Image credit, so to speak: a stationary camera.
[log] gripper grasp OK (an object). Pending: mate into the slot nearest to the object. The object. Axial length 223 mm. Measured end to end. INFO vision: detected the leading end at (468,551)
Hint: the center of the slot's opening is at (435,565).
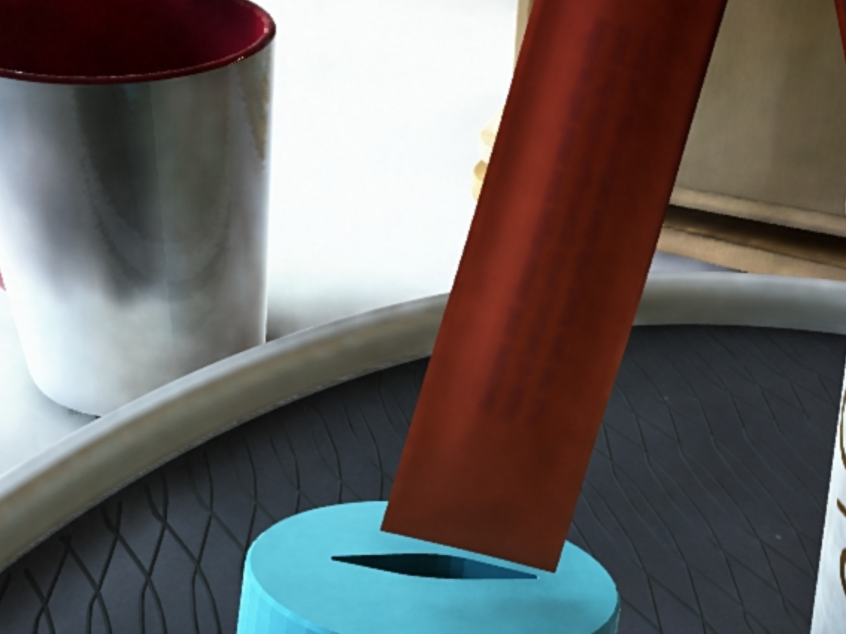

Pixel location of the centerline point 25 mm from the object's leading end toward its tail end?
(518,382)
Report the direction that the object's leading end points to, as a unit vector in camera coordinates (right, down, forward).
[-0.28, 0.96, 0.04]
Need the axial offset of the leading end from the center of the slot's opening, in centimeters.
0.5
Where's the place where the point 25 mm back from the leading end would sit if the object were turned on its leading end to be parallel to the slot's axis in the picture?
(490,376)
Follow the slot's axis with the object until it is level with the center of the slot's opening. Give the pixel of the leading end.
(464,583)
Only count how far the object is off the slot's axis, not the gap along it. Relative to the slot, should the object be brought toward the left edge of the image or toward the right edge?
It should be brought toward the left edge.
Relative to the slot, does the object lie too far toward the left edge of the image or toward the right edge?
It lies too far toward the right edge.
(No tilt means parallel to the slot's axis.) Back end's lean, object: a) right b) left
a
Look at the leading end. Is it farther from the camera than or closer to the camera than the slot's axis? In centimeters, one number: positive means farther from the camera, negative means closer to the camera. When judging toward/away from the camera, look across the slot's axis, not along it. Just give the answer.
-0.5
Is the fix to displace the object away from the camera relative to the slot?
Yes
